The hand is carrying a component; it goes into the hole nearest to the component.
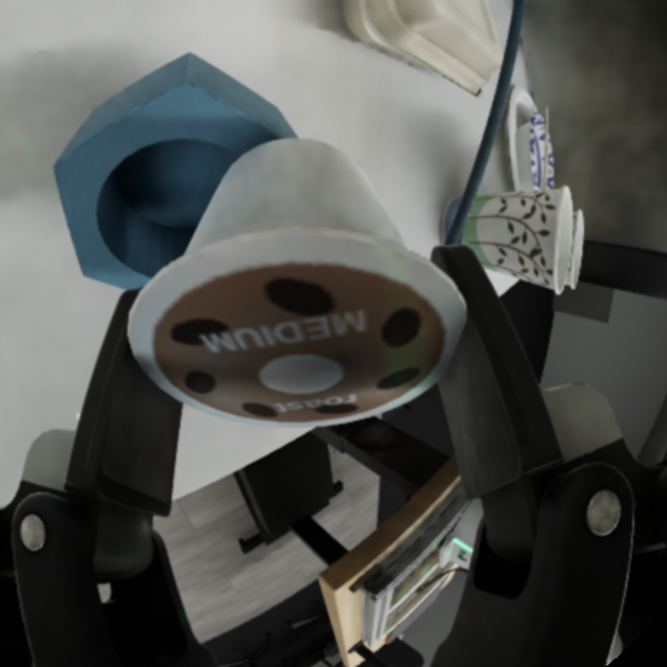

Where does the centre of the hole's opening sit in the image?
(182, 220)
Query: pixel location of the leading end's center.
(294, 206)
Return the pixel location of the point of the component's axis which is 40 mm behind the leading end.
(299, 349)
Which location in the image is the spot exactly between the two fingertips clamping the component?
(298, 290)
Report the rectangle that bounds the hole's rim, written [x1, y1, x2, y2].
[96, 139, 268, 281]
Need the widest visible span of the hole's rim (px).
172 px
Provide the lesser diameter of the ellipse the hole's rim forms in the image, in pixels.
142 px
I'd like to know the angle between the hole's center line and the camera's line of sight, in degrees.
36°
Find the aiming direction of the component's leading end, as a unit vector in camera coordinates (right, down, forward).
[-0.02, -0.74, 0.68]
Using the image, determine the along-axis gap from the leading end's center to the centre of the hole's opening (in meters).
0.0058 m
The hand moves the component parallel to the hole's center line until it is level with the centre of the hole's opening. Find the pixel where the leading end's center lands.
(288, 194)
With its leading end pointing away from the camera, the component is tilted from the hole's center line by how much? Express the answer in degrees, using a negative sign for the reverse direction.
4
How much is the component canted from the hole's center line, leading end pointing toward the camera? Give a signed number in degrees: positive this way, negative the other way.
-4
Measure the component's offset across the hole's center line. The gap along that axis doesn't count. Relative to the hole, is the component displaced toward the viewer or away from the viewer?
Toward the viewer
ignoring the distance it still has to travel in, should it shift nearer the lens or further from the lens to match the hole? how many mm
further from the lens, 0.9 mm
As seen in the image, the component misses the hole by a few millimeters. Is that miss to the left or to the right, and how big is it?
To the right, 27.8 mm
